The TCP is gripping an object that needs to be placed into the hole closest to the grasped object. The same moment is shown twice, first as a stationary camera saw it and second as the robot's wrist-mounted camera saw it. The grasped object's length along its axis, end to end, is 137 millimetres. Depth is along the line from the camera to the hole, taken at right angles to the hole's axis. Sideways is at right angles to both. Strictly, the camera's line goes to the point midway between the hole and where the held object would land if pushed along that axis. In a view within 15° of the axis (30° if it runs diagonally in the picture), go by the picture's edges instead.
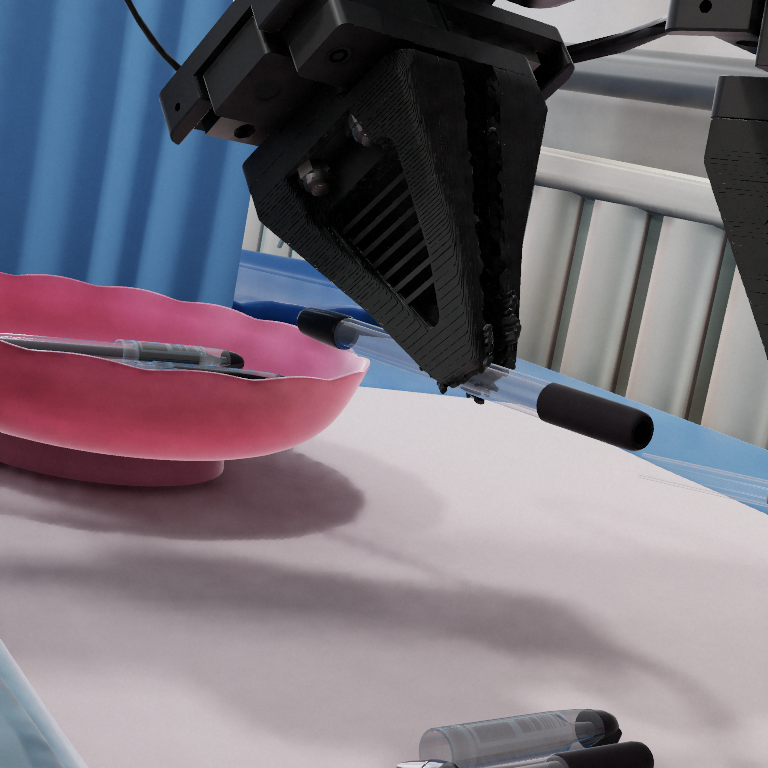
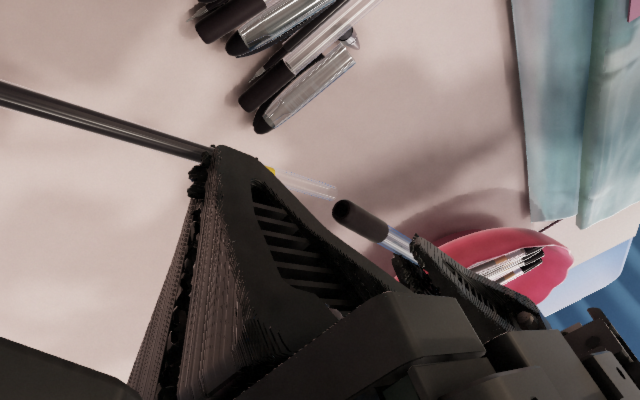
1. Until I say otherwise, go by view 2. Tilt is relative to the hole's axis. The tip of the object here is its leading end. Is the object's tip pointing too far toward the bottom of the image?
No

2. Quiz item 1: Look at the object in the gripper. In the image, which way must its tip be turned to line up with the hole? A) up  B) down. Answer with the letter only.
B

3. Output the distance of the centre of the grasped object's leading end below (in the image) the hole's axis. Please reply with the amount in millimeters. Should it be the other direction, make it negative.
-3.5

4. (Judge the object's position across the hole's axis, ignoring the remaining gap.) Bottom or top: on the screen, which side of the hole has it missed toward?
top

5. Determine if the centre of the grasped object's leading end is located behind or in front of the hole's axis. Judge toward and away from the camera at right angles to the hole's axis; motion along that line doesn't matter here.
behind

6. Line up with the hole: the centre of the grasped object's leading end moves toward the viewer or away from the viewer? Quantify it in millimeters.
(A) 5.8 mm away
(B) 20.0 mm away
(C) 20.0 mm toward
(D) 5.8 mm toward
D
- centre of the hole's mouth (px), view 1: (641,432)
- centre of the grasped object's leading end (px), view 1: (641,465)
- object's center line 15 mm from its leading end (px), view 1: (702,479)
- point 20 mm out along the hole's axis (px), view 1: (714,461)
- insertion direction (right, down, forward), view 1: [-0.64, -0.28, 0.71]
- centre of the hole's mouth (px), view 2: (341,210)
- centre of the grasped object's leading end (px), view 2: (332,193)
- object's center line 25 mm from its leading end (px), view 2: (283,178)
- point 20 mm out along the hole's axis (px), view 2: (306,189)
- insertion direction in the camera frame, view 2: [0.61, 0.36, 0.71]
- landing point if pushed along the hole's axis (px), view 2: (336,195)
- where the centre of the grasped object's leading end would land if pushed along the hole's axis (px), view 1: (633,461)

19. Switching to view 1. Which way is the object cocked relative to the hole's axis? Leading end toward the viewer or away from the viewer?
toward

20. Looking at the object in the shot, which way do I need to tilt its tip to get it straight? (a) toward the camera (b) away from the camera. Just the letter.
b

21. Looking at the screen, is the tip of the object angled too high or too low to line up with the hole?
Too low

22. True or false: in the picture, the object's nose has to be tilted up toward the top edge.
True
